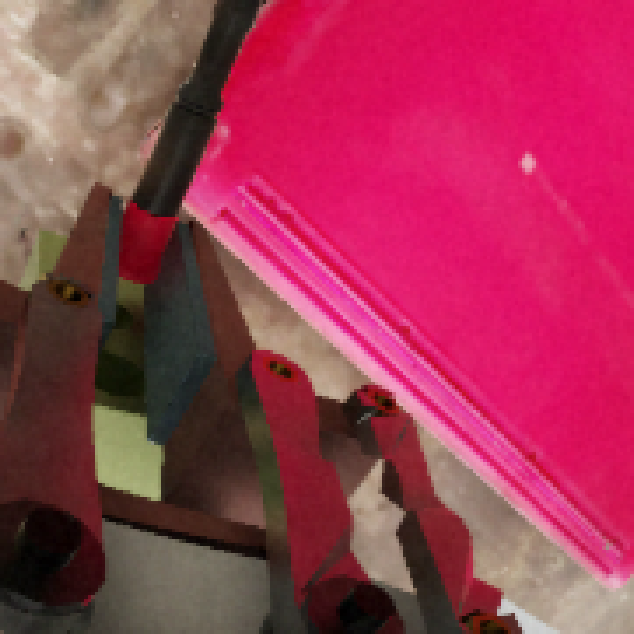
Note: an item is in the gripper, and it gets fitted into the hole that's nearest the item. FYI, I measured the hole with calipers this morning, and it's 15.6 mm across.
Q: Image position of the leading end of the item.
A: (127, 268)
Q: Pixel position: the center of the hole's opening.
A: (101, 310)
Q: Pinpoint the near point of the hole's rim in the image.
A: (95, 324)
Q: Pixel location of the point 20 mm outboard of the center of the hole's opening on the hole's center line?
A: (133, 234)
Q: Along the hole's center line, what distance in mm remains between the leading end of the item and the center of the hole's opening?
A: 10.8 mm
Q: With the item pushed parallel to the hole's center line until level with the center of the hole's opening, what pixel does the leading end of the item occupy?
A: (110, 308)
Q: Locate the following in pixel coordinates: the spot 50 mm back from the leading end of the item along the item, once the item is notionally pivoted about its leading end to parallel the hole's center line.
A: (209, 62)
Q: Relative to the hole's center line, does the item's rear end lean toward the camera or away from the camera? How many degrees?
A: away, 1°
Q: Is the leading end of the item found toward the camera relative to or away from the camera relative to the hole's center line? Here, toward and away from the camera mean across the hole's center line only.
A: away
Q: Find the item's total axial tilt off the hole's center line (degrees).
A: 1°
